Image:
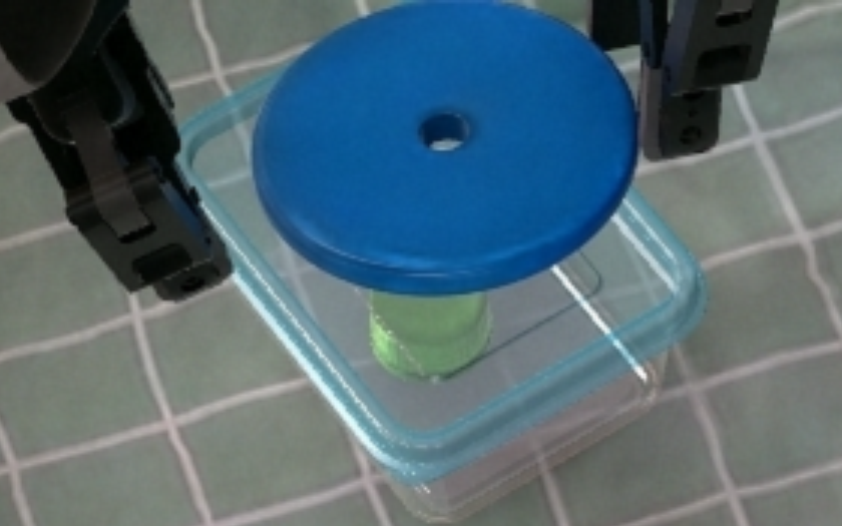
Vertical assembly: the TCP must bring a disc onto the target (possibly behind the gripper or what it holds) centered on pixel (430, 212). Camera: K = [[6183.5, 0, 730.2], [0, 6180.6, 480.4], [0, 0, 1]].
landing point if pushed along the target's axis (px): [451, 196]
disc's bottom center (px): [447, 158]
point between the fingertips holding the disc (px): [651, 79]
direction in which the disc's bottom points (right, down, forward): [0.06, 0.64, 0.76]

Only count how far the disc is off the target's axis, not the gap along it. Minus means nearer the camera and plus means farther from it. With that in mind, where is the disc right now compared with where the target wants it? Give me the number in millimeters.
+5.0 mm

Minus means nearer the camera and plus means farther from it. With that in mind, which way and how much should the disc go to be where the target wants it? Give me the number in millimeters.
-5.0 mm

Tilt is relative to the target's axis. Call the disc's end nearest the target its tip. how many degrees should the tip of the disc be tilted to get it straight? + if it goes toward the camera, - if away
-7°

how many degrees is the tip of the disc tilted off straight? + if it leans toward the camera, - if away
+7°
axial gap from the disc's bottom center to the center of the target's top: 18.2 mm
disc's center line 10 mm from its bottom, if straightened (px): [444, 136]
